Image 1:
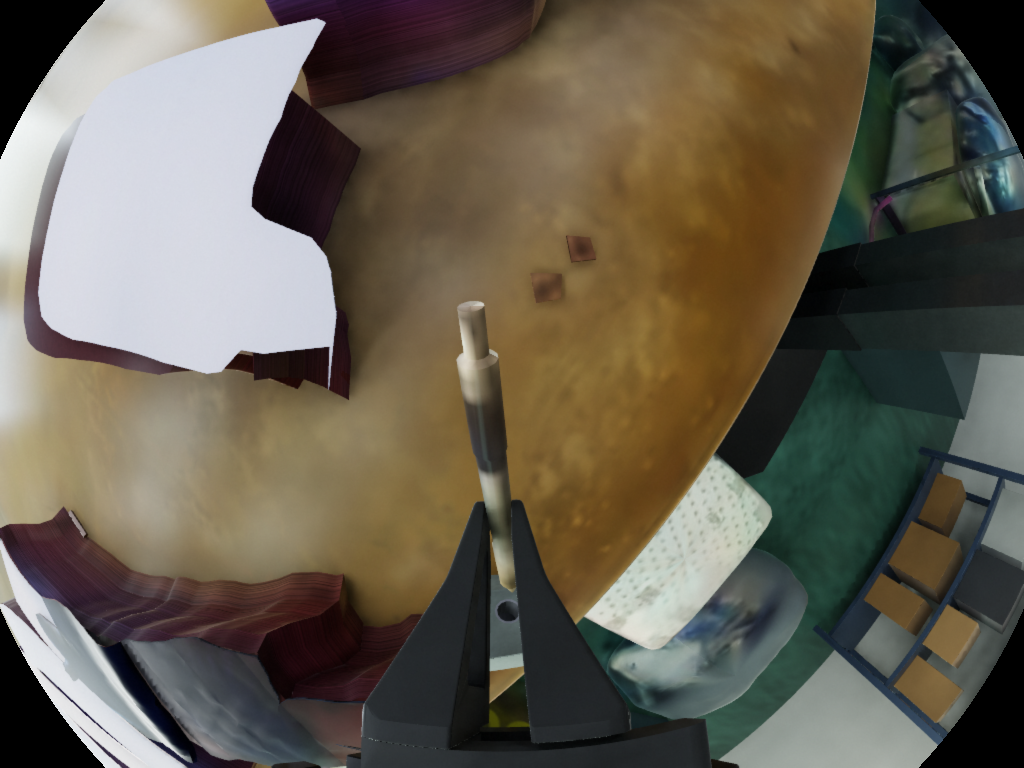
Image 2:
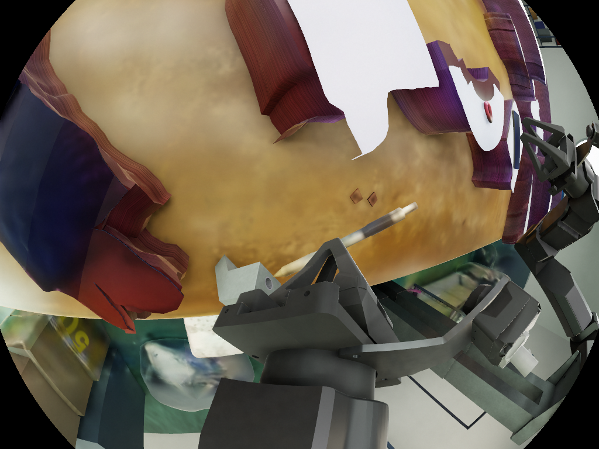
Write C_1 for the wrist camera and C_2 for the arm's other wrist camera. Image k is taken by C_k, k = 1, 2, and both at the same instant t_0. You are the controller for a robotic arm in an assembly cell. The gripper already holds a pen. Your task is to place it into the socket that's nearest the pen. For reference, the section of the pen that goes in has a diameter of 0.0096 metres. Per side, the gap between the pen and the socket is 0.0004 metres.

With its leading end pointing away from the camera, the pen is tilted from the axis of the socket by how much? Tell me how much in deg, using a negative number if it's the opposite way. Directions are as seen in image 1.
-1.8

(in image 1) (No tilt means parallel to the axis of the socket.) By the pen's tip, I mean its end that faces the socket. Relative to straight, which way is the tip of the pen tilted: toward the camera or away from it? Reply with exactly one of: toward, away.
toward

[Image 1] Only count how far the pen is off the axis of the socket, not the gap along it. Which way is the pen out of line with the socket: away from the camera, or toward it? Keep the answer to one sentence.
It is out of line away from the camera.

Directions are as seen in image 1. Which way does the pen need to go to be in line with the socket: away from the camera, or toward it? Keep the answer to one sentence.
It needs to go toward the camera.

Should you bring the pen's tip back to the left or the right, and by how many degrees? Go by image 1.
The left, 8.3°

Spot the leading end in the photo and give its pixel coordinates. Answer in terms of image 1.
(512, 591)

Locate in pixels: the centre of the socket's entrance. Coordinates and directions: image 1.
(508, 611)

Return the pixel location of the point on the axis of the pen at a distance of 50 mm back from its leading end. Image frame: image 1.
(503, 536)

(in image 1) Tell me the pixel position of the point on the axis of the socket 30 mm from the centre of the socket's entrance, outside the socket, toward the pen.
(513, 588)

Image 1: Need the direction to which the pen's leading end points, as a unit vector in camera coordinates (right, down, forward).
[0.07, 0.82, 0.57]

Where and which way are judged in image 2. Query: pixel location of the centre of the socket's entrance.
(268, 283)

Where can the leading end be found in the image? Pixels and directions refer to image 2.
(272, 276)

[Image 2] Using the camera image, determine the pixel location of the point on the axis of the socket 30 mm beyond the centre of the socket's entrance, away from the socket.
(299, 275)

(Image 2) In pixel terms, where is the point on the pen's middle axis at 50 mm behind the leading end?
(319, 255)

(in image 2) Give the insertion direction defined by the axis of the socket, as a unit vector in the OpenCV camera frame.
[-0.89, 0.32, 0.32]

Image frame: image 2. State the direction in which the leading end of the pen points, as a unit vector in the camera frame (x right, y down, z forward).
[-0.83, 0.46, 0.32]

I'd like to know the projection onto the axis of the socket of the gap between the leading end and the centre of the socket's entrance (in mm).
1 mm

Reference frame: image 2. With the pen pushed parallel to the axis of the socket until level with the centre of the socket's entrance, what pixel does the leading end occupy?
(272, 277)

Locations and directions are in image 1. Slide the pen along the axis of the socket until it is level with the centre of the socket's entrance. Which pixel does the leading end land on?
(512, 591)
